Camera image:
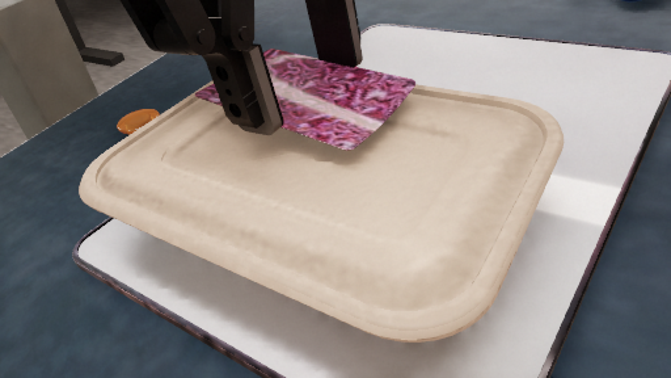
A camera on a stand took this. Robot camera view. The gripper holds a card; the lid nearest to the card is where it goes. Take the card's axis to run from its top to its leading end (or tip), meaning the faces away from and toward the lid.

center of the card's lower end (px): (306, 93)
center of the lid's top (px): (310, 151)
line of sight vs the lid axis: 57°
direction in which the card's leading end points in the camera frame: [0.07, 0.76, 0.64]
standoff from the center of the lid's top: 11.0 mm
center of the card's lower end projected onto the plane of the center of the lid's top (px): (311, 114)

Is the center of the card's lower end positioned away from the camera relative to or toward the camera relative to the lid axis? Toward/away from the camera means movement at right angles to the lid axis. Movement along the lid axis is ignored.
away

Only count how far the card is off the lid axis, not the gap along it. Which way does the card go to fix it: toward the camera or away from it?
Toward the camera, 31.2 mm.

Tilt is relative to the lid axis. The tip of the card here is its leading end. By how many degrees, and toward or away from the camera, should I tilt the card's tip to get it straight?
3 degrees, toward the camera.

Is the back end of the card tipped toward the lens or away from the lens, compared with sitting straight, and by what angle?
Toward the lens, 3°
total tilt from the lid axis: 6°
